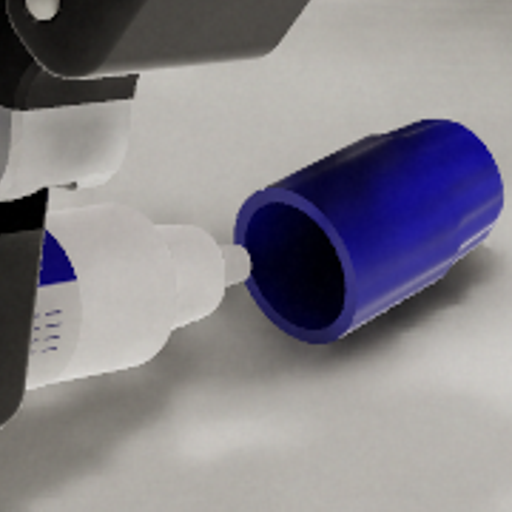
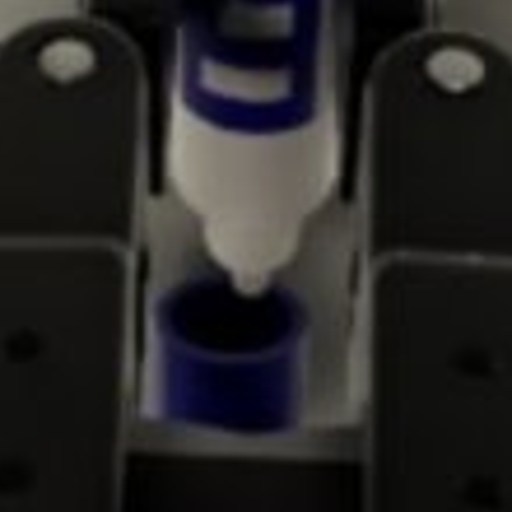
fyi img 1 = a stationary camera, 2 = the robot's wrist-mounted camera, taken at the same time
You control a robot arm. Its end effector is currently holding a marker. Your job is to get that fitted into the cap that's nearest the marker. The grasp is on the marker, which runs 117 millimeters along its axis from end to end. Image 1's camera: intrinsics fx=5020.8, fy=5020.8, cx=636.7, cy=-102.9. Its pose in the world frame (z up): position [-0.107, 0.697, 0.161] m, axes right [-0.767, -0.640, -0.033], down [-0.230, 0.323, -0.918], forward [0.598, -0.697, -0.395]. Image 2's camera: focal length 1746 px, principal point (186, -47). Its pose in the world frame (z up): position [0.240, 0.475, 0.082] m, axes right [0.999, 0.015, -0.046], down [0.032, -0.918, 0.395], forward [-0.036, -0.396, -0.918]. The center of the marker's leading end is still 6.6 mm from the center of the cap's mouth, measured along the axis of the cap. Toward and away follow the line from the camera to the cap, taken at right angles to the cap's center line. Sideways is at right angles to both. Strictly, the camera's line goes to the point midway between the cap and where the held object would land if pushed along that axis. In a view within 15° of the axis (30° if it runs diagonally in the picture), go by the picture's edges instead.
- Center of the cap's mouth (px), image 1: (295, 266)
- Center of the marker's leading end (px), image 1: (237, 263)
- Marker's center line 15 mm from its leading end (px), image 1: (140, 280)
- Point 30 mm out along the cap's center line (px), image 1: (98, 374)
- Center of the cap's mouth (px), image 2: (231, 316)
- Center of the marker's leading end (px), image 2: (250, 282)
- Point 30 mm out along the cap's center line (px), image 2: (238, 92)
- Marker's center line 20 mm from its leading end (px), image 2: (254, 160)
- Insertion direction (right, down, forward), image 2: [-0.02, 0.92, 0.39]
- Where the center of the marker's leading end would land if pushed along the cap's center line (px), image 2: (248, 329)
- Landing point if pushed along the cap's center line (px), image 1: (280, 240)

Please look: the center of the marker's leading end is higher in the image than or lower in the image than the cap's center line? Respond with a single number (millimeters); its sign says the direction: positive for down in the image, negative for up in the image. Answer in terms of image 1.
-3.3

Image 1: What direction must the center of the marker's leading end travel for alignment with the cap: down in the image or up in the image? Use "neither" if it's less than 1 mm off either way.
Down

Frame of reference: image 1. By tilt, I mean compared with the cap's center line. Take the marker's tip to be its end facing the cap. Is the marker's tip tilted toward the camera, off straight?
No.

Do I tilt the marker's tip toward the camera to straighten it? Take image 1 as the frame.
Yes.

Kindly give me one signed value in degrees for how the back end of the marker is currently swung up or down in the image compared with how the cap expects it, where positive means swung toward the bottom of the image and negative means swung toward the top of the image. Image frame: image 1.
-13°

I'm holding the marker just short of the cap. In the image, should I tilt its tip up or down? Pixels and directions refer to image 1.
Up

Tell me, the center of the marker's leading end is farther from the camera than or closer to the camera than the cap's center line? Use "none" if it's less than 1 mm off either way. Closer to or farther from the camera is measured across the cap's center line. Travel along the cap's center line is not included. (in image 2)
Closer

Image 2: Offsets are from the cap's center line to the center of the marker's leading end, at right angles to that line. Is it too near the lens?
Yes

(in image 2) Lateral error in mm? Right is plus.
2.0 mm
